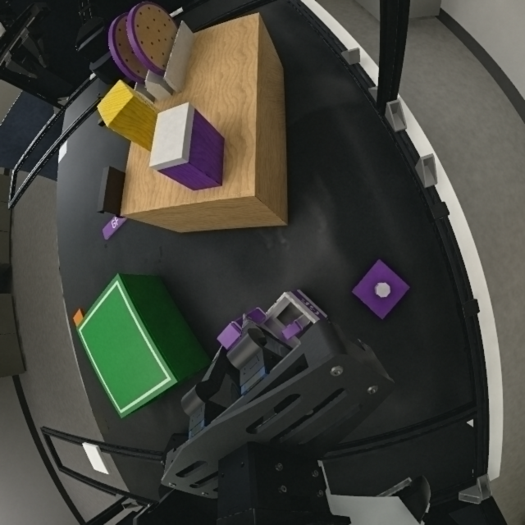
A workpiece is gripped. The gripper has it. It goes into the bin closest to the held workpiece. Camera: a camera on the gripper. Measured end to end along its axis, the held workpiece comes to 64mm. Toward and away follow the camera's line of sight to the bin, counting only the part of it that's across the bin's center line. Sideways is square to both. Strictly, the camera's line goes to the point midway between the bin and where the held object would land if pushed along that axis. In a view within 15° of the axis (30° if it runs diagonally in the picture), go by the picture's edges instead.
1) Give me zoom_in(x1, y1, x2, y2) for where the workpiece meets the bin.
zoom_in(170, 220, 330, 380)
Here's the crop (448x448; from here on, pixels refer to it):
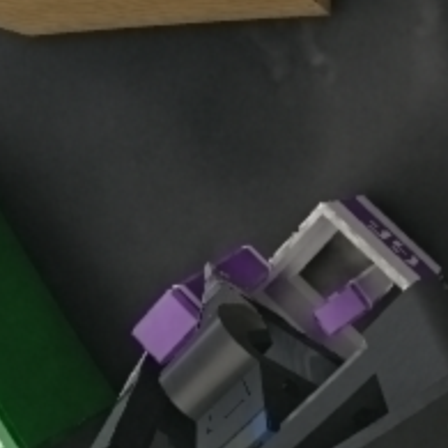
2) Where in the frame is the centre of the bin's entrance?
(325, 300)
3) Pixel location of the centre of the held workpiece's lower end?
(245, 274)
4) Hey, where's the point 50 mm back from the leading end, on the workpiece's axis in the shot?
(186, 314)
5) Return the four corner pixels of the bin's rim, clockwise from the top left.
(322, 213), (414, 299), (328, 385), (242, 300)
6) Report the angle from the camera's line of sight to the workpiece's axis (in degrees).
24°
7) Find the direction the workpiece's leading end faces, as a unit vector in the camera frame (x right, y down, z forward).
[0.31, -0.03, 0.95]
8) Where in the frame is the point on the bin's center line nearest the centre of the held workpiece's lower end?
(315, 308)
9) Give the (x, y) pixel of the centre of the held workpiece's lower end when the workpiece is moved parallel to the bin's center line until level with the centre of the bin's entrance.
(258, 269)
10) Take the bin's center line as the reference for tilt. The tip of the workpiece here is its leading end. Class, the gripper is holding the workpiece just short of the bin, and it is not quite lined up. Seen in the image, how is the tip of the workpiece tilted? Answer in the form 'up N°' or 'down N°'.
up 5°
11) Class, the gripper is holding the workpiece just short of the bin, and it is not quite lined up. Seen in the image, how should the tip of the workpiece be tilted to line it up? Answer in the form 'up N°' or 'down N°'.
down 5°
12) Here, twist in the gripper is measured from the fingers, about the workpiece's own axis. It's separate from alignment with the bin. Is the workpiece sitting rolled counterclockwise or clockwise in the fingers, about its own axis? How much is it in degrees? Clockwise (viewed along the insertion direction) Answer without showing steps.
clockwise, 1°
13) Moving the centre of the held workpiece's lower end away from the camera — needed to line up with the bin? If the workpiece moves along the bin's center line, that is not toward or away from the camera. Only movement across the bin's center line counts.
no
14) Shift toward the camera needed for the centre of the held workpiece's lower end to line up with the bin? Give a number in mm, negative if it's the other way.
+16.4
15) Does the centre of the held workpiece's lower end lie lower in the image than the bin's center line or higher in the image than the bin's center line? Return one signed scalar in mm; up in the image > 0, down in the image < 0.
+21.4
